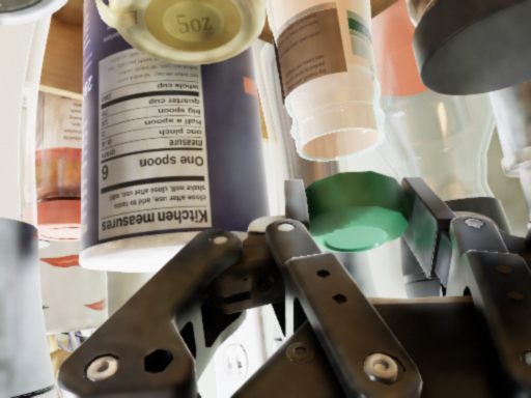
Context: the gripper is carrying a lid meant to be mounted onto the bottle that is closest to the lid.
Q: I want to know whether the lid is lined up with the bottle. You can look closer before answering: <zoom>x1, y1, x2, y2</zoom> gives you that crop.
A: <zoom>240, 60, 440, 260</zoom>
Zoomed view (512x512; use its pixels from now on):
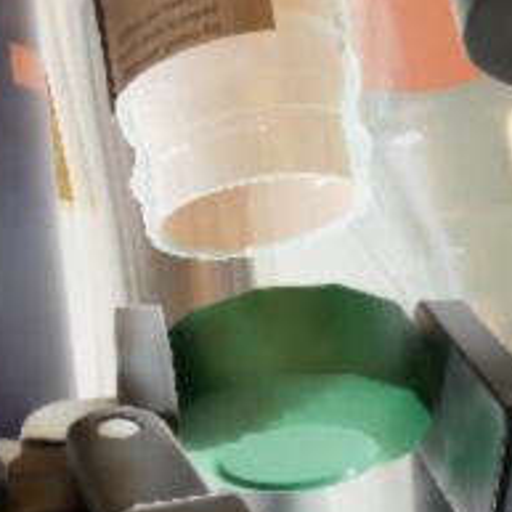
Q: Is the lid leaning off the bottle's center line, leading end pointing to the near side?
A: No
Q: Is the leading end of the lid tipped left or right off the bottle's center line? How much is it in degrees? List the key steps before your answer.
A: Leading end at [280, 356]
10 mm back along its center line: [288, 414]
If it were straight, that would be at [290, 420]
The difference has a component of 1.3 px left
At about 6.81 px/mm, that's 1.3 / 6.81 = 0.2 mm
Its back end leans asin(0.2 / 10) = 1° that way, so its leading end points right
Final answer: Right, 1°
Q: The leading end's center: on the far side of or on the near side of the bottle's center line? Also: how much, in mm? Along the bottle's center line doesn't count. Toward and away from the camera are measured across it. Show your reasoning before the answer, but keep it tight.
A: Leading end at [280, 356], bottle at [257, 220]
Gap along the axis ≈ 21.2 mm
Pushed straight on, it lands at [260, 227]
Its miss has a component of 6.6 px to the far side
Scale that way ≈ 2.19 px/mm
Offset = 6.6 / 2.19 = 3.0 mm
Final answer: Far side, 3.0 mm
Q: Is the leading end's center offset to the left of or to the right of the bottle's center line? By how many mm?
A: Right, 0.3 mm
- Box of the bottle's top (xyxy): [146, 172, 372, 260]
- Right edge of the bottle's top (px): [373, 200]
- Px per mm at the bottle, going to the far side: 2.2
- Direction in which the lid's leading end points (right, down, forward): [-0.02, -0.87, 0.49]
